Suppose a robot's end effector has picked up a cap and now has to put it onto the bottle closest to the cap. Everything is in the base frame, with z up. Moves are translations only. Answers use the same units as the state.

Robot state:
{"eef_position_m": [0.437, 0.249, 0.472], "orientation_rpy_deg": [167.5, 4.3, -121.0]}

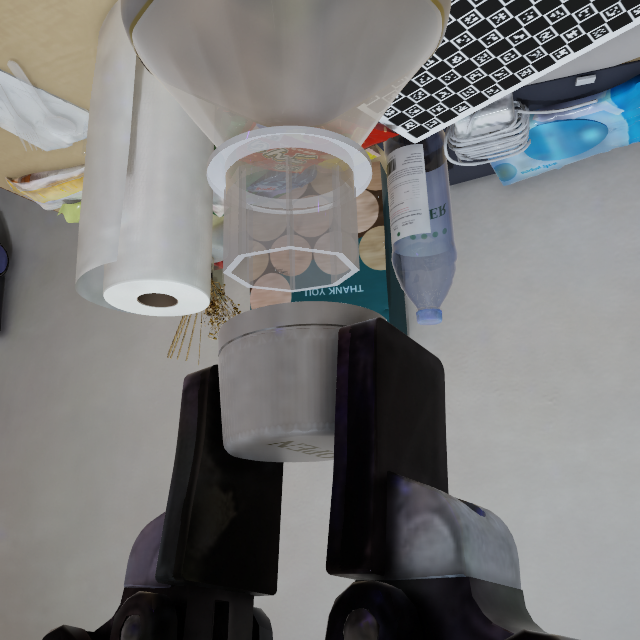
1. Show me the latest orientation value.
[167.5, 4.3, -121.0]
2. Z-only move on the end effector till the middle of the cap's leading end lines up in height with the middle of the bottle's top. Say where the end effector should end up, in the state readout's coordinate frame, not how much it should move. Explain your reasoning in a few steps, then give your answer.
Now at [0.437, 0.249, 0.472]
Move by [0.000, 0.000, -0.013]
x: 0.437 + 0.000 = 0.437
y: 0.249 + 0.000 = 0.249
z: 0.472 - 0.013 = 0.459
Final answer: [0.437, 0.249, 0.459]
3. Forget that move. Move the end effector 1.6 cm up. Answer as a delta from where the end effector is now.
[0.000, 0.000, 0.016]
